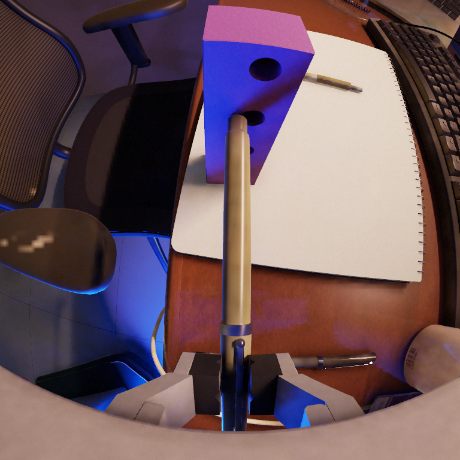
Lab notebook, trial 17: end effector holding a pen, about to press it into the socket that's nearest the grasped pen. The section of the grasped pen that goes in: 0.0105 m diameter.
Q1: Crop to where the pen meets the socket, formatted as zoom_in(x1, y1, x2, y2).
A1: zoom_in(180, 100, 280, 200)
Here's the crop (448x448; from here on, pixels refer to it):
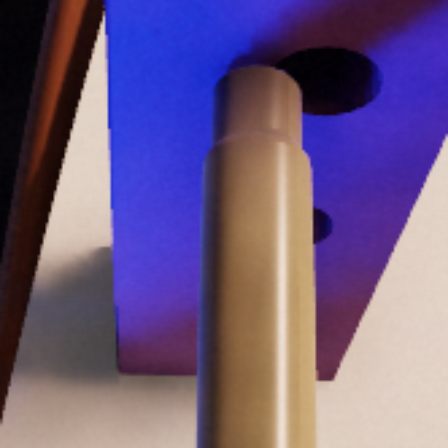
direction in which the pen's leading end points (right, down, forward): [0.01, -0.98, 0.20]
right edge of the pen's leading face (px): [300, 88]
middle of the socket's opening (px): [325, 82]
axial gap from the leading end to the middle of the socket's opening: 0.0008 m
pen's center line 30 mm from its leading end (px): [256, 350]
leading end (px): [256, 89]
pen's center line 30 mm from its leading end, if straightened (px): [257, 351]
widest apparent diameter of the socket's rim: 116 px
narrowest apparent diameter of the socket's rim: 69 px
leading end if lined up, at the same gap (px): [325, 88]
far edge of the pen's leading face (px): [258, 115]
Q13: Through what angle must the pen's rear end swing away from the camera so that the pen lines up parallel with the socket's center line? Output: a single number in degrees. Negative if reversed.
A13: 0
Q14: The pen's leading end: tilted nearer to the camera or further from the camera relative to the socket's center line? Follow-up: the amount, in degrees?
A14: 0 degrees
